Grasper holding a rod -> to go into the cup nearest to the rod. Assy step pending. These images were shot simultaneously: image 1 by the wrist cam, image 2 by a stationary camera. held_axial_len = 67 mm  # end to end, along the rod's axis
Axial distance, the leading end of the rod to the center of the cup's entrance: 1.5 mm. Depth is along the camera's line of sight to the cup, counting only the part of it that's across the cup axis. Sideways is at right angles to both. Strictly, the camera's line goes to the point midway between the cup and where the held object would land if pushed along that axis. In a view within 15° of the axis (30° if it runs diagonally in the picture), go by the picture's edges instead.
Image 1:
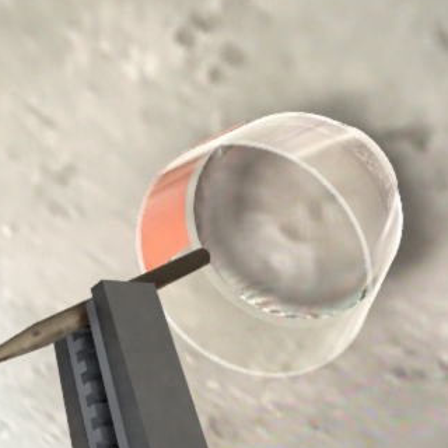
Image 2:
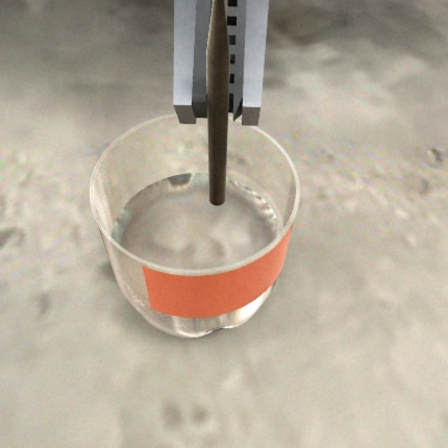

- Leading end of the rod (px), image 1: [203, 256]
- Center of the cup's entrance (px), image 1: [243, 265]
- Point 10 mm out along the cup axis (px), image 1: [224, 283]
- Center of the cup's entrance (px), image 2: [195, 181]
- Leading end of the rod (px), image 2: [217, 199]
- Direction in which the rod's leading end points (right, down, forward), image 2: [-0.01, 0.48, 0.88]
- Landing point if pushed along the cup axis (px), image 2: [217, 202]
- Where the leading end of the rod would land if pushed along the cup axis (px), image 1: [206, 254]

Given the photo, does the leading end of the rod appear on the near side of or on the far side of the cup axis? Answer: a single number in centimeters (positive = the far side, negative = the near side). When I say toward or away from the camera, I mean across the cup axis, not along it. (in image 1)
+0.57

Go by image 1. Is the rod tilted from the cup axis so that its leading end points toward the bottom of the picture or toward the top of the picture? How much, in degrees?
8 deg down

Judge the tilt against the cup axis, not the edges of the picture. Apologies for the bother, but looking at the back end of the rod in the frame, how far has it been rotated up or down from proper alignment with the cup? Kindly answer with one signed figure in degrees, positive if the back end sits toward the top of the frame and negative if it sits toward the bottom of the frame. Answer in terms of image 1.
+8°

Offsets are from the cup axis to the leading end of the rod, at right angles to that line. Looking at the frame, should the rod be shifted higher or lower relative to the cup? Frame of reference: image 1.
Lower

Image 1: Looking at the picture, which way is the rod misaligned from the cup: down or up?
Up
